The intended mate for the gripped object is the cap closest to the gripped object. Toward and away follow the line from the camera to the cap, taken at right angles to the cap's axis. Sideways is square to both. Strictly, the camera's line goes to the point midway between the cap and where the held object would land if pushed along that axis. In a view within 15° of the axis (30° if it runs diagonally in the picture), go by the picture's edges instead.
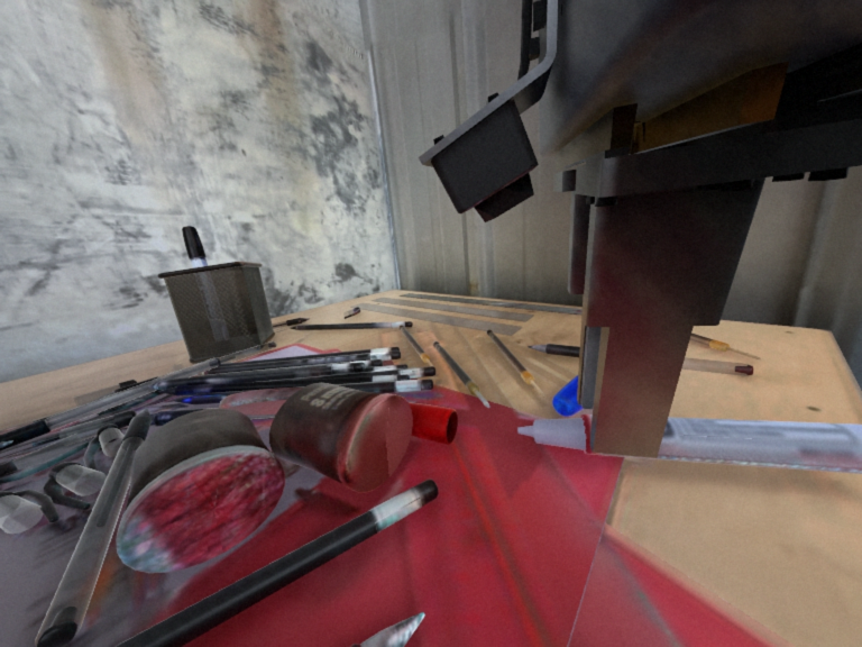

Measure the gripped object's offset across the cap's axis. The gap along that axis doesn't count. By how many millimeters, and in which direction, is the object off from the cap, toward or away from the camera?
3.3 mm toward the camera
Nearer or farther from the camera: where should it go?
farther
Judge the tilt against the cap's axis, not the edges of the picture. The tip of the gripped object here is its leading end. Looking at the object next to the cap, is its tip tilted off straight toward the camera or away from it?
Its tip is tilted off toward the camera.
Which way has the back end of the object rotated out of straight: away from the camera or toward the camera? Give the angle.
Away from the camera, 4.4°
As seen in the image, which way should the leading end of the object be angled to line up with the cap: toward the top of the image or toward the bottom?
top
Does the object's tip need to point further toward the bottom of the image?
No
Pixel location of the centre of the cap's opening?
(452, 426)
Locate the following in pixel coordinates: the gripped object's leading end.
(518, 430)
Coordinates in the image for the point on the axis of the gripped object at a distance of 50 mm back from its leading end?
(661, 439)
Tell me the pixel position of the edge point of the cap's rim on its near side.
(447, 426)
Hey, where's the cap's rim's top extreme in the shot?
(454, 411)
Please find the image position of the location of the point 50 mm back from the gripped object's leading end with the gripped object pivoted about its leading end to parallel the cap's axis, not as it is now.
(667, 459)
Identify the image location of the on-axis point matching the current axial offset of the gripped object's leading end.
(518, 440)
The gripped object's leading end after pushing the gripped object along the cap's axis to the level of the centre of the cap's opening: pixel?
(451, 417)
